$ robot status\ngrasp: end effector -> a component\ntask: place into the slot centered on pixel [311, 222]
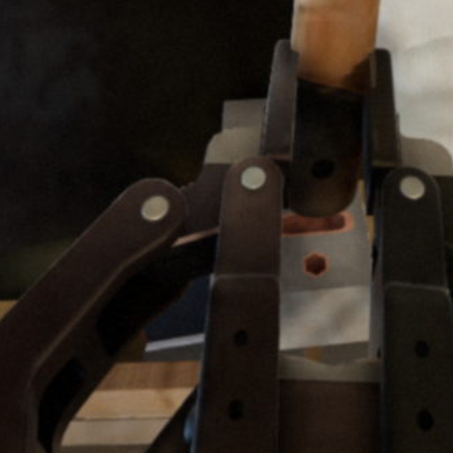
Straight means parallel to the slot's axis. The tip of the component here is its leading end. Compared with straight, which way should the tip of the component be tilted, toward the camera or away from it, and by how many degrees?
Away from the camera, 2°
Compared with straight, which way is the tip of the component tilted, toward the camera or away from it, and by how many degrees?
Toward the camera, 2°
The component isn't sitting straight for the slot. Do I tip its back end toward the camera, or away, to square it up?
Toward
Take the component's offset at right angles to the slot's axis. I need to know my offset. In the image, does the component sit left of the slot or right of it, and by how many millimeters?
Right of it, 2.0 mm
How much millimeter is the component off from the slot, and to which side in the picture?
2.0 mm to the right
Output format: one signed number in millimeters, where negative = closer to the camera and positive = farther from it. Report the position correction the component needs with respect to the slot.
13.6
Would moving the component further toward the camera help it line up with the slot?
No
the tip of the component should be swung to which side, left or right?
right
